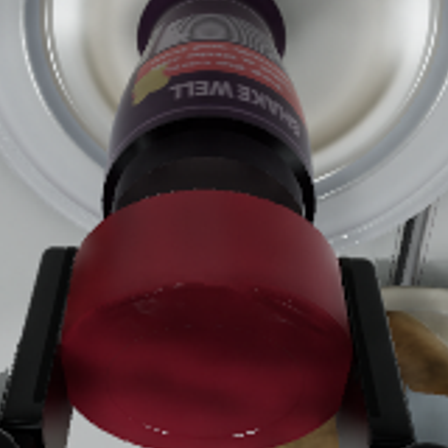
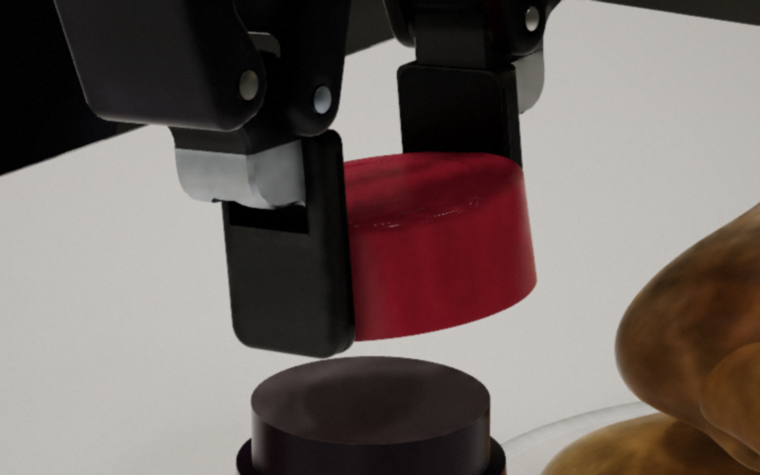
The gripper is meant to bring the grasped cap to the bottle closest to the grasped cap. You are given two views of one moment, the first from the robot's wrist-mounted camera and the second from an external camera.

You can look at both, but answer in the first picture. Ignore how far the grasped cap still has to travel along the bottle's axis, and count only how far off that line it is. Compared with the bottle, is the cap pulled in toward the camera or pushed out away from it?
Pulled in

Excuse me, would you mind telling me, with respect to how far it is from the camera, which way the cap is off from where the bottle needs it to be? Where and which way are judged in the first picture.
Too near the camera

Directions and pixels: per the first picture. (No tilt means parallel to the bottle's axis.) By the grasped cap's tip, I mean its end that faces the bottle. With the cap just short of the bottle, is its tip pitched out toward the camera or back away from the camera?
Out toward the camera

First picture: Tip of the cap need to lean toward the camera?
No

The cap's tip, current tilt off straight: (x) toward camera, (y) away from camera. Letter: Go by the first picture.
x
